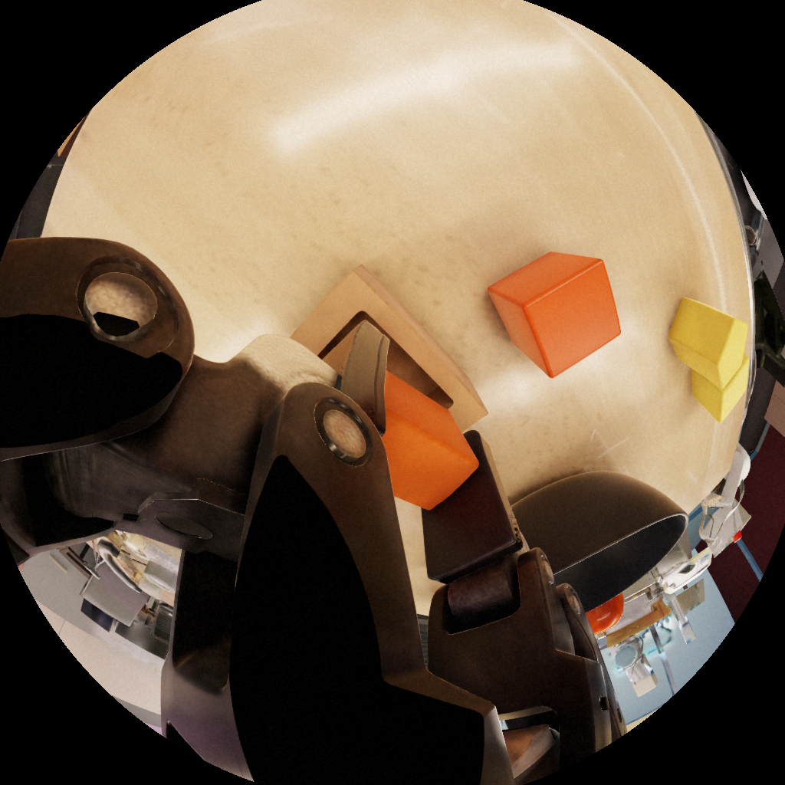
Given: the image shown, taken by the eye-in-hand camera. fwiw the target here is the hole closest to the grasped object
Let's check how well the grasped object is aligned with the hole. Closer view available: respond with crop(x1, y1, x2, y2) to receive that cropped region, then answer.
crop(190, 260, 500, 570)
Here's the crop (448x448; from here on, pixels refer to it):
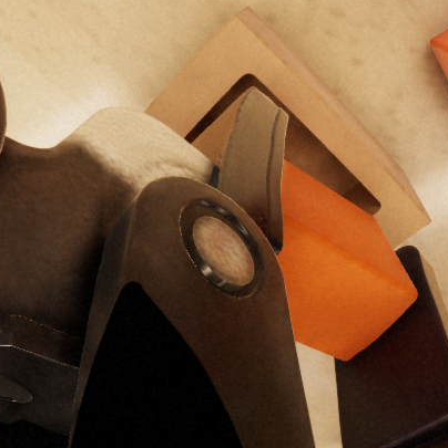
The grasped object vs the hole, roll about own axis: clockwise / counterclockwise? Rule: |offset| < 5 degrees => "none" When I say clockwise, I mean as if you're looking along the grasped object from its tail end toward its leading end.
counterclockwise
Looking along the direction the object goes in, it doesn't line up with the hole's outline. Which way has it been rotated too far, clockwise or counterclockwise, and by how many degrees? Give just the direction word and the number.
counterclockwise 10.5
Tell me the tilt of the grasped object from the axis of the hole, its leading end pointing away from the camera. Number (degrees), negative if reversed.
6.0
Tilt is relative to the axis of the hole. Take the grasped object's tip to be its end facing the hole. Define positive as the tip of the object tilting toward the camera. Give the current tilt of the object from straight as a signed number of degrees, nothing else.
-6.0
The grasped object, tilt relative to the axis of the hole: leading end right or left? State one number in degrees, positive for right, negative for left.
-6.6
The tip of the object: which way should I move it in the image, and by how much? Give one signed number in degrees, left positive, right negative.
-6.6°
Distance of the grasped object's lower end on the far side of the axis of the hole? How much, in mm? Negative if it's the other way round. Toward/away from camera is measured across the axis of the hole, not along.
5
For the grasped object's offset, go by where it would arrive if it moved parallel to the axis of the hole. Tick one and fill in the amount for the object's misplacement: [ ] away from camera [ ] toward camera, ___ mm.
Away from camera, 5 mm
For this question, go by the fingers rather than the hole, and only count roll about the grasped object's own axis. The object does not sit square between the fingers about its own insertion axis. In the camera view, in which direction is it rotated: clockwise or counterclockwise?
Counterclockwise
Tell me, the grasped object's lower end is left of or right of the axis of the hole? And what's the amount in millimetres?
0 mm
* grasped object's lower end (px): x=281, y=210
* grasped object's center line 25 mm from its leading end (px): x=299, y=279
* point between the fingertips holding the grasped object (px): x=304, y=214
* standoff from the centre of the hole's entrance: 4 mm
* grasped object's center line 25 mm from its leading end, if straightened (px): x=280, y=292
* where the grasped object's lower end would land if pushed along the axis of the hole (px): x=281, y=200
